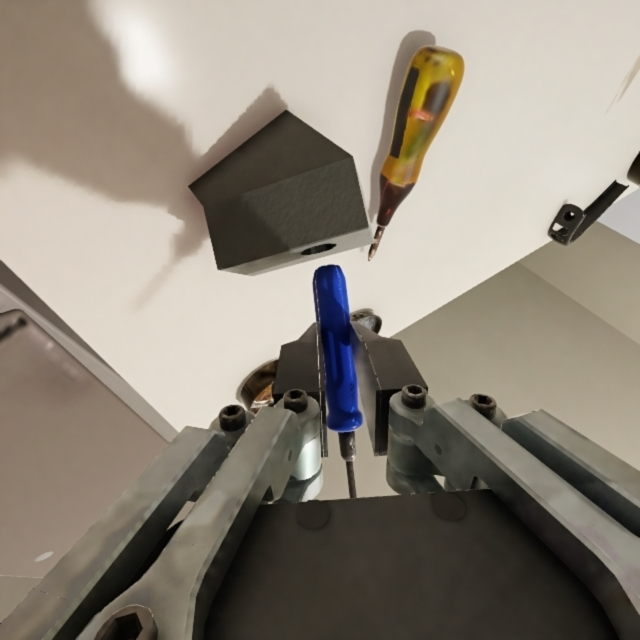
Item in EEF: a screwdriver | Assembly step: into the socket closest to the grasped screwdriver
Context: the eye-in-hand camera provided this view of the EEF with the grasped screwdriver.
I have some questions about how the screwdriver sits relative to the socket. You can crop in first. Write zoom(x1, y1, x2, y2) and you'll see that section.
zoom(230, 180, 440, 390)
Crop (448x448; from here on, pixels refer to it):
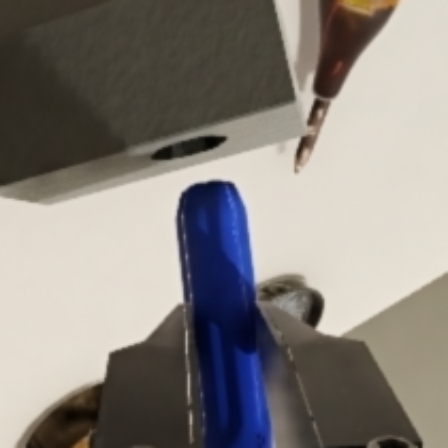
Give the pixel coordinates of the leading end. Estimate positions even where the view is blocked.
(207, 184)
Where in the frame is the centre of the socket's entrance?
(188, 148)
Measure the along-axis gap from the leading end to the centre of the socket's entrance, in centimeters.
0.85
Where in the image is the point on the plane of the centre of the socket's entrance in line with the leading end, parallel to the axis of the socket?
(198, 143)
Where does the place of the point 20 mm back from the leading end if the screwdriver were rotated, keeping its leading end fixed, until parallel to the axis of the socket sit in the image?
(230, 283)
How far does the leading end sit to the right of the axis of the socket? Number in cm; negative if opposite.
0.21
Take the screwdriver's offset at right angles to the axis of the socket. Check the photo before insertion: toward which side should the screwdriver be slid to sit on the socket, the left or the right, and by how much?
The left, 2.1 mm
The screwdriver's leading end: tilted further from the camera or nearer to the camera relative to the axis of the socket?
Further
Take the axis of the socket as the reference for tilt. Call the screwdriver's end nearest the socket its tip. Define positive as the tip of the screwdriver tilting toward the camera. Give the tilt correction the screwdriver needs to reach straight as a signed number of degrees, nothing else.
6
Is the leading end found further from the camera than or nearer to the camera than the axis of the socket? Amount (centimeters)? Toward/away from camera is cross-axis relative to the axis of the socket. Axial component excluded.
0.23 cm nearer
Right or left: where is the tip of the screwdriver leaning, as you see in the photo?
right
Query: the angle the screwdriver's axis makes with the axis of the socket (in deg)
9
